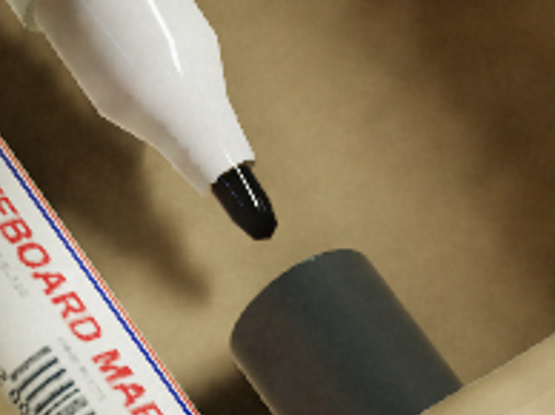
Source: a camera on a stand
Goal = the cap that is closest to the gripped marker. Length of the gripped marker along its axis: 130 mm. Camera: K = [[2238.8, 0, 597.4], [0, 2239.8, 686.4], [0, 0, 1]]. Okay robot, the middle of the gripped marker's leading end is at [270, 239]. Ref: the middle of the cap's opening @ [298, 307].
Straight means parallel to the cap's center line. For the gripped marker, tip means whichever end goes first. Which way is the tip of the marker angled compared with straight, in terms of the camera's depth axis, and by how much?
Away from the camera, 15°
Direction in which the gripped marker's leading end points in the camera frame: [0.57, 0.82, 0.04]
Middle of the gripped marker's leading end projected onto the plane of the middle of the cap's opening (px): [311, 293]
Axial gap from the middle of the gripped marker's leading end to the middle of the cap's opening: 7 mm
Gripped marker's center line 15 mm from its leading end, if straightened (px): [179, 117]
